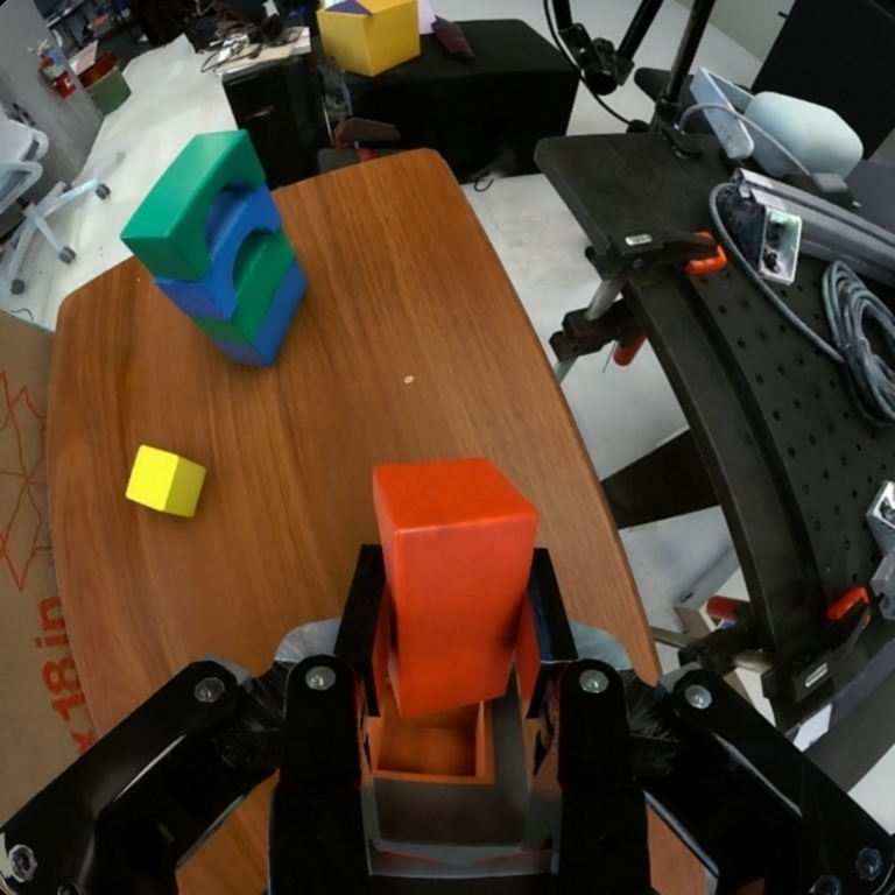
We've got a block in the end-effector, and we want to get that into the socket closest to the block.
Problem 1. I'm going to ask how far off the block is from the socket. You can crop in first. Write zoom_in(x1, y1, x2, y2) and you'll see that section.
zoom_in(230, 440, 660, 870)
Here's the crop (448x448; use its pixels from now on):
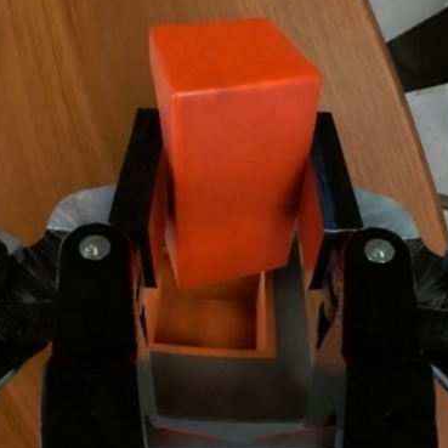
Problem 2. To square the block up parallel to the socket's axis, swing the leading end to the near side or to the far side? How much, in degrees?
1 deg to the near side
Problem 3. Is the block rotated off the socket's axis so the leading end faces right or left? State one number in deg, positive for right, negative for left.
0
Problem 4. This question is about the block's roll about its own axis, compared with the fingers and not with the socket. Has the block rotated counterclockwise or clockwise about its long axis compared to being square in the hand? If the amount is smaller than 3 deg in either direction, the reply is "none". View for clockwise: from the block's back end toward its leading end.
counterclockwise
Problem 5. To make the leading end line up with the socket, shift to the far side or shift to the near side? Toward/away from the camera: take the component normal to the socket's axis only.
near side
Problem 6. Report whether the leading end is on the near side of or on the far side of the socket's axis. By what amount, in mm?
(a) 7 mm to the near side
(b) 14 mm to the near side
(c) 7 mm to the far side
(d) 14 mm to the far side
d
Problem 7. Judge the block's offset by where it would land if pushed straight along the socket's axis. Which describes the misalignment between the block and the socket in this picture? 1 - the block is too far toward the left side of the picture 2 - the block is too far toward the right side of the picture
2
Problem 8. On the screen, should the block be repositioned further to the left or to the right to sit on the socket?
It should be repositioned further to the left.
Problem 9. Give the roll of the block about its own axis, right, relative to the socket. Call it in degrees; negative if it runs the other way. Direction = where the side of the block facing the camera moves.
19
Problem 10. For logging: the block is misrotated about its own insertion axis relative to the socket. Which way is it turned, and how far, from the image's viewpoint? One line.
counterclockwise 19 degrees
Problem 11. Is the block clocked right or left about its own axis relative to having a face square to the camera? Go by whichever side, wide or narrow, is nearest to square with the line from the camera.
right
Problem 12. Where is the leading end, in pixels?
(219,239)
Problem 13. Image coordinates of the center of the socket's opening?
(206,298)
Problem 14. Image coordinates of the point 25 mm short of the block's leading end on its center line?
(222,175)
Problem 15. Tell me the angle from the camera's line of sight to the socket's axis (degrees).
33
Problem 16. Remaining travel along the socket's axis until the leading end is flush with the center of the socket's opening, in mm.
10 mm
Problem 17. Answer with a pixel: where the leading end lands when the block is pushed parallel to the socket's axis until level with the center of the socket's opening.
(217,261)
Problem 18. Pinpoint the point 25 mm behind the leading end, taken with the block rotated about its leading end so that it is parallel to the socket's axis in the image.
(222,173)
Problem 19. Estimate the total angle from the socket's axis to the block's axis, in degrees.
1
